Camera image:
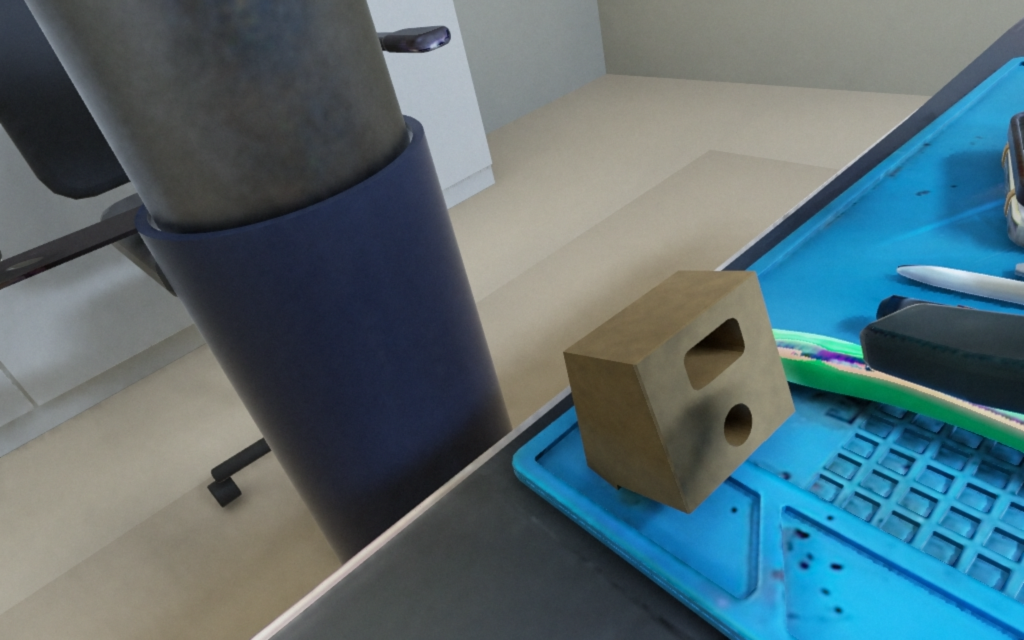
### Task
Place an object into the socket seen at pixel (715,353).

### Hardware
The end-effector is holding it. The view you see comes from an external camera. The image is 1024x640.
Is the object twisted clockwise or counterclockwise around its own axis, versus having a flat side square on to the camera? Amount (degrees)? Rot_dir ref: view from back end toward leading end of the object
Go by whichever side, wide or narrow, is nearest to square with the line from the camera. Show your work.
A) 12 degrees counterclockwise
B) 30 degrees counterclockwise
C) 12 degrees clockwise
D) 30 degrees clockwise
Across its leading end, its midline runs from [873, 317] to [878, 357]
Square to the camera, that would run from [880, 315] to [871, 358]
So it's rolled about 30° counterclockwise
Final answer: B
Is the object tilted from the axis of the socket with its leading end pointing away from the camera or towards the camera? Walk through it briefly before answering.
If it were straight, the object would be seen about 62° from end-on
It's seen about 56° from end-on
Its back end leans 62 - 56 = 6° towards the camera, so its leading end points away from the camera
Final answer: Away
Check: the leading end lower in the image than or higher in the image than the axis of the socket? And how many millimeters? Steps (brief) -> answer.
Leading end at [876, 337], socket at [715, 353]
Gap along the axis ≈ 33.3 mm
Pushed straight in, it lands at [720, 323]
Its miss has a component of 30.7 px up in the image
Scale that way ≈ 4.6 px/mm
Offset = 30.7 / 4.6 = 6.7 mm
Final answer: Higher, 6.7 mm
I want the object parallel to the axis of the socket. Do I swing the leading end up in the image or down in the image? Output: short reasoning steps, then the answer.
Leading end at [876, 337]
10 mm back along its center line: [934, 347]
If it were straight, that would be at [938, 343]
The difference has a component of 4.9 px down in the image
At about 6.21 px/mm, that's 4.9 / 6.21 = 0.8 mm
Its back end leans asin(0.8 / 10) = 5° that way, so its leading end points up in the image
Final answer: Down
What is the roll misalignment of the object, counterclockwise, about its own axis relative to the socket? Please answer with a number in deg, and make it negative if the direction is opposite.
-5
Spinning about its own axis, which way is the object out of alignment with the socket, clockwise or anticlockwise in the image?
It's out clockwise.
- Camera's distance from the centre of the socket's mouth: 14.7 cm
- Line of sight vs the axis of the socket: 51 degrees
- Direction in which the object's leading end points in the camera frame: [-0.44, -0.14, 0.89]
